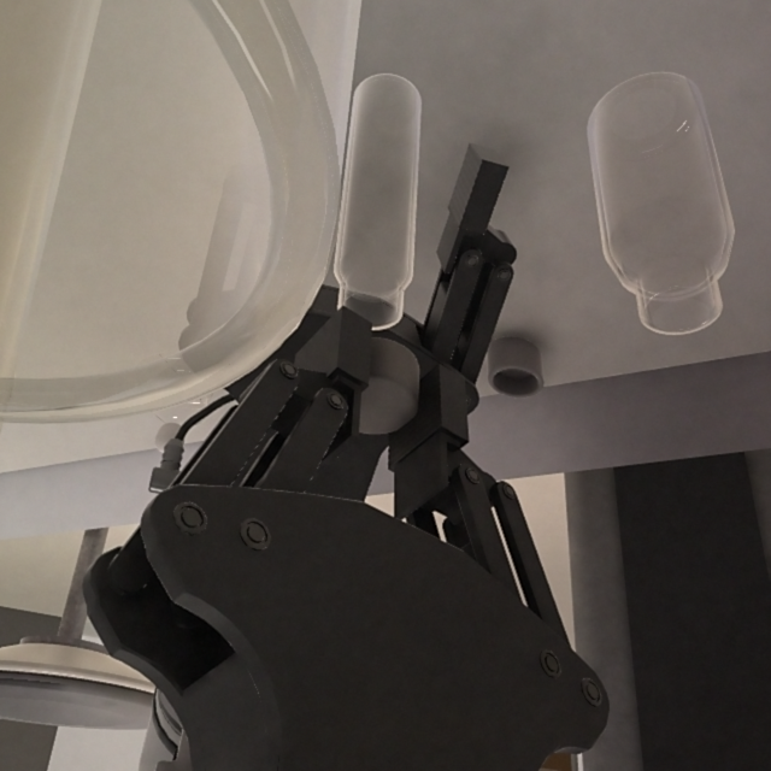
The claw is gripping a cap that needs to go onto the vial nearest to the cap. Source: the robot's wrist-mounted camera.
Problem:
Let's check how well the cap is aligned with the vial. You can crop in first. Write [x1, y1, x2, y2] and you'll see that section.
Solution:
[260, 180, 510, 430]
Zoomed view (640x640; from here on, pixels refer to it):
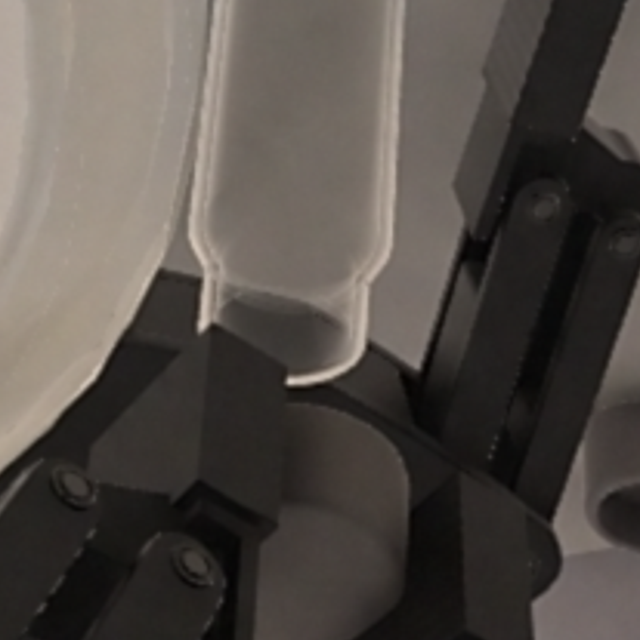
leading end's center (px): (294, 479)
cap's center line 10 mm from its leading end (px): (287, 562)
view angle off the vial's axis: 53.9°
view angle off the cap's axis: 46.0°
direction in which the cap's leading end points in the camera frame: [0.06, -0.73, 0.68]
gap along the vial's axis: 18.1 mm
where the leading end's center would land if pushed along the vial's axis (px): (306, 318)

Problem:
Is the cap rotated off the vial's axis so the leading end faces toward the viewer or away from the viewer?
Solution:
away

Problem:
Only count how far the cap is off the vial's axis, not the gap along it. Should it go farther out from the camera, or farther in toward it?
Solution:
Farther out from the camera, 5.0 mm.

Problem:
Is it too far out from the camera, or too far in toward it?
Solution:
Too far in toward the camera, 5.0 mm.
